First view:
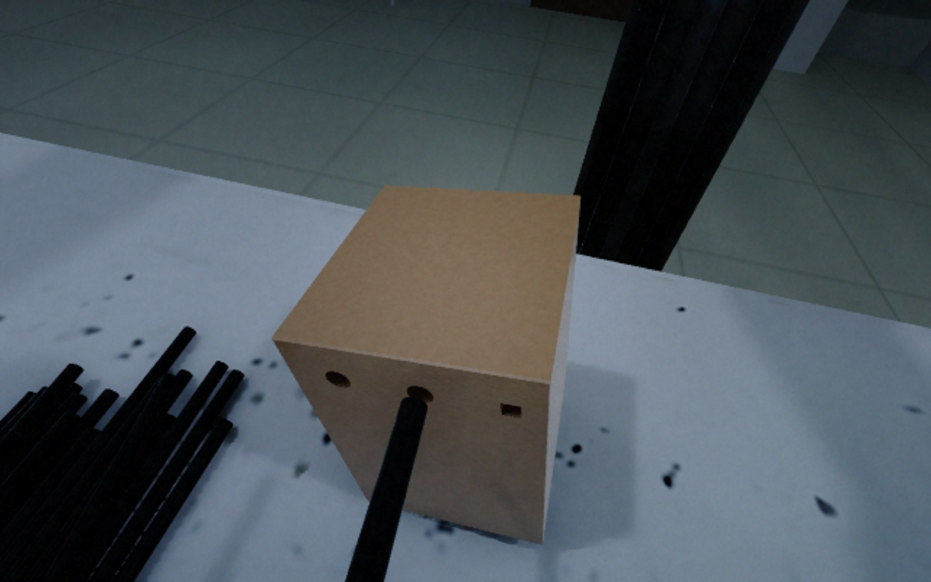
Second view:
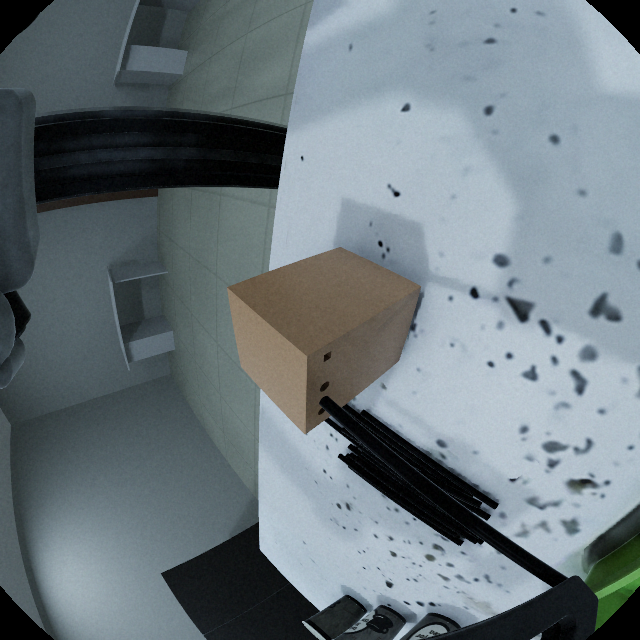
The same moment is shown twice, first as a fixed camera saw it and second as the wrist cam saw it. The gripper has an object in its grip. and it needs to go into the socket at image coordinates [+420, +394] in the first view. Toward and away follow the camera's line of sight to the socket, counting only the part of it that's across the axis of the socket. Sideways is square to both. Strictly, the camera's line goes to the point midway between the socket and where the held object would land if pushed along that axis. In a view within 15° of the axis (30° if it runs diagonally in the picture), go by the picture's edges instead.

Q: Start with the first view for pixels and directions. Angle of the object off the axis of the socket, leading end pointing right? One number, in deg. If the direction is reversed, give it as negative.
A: -5

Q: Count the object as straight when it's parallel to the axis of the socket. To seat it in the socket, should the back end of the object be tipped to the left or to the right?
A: left

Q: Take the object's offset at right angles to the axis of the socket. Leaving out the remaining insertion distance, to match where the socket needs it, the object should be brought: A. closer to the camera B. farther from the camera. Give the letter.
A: B

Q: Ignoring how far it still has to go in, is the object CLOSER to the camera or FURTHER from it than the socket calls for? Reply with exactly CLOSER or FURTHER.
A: CLOSER

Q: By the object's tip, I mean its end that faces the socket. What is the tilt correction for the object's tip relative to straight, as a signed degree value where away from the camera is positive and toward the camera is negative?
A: -7°

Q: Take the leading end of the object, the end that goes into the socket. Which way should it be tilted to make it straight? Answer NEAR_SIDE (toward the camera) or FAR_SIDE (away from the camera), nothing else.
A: NEAR_SIDE

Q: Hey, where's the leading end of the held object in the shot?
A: (414, 405)

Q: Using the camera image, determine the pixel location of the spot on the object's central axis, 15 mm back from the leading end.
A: (390, 489)

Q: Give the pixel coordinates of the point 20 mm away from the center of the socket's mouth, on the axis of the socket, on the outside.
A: (379, 497)

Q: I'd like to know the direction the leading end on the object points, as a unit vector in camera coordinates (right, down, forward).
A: [0.15, -0.63, 0.77]

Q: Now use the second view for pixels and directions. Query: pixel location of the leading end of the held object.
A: (323, 400)

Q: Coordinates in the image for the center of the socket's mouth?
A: (324, 386)

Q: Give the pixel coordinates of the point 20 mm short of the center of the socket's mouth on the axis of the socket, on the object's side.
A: (360, 416)

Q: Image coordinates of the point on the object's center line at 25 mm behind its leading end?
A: (369, 440)

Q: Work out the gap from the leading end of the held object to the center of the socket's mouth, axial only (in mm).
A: 6

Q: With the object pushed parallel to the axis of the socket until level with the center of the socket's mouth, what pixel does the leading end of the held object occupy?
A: (313, 391)

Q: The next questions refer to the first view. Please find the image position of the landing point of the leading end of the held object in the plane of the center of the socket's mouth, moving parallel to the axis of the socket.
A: (426, 376)

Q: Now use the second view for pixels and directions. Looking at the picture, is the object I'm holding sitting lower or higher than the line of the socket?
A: lower

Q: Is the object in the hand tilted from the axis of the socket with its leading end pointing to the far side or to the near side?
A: far side

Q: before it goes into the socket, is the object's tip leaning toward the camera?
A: no
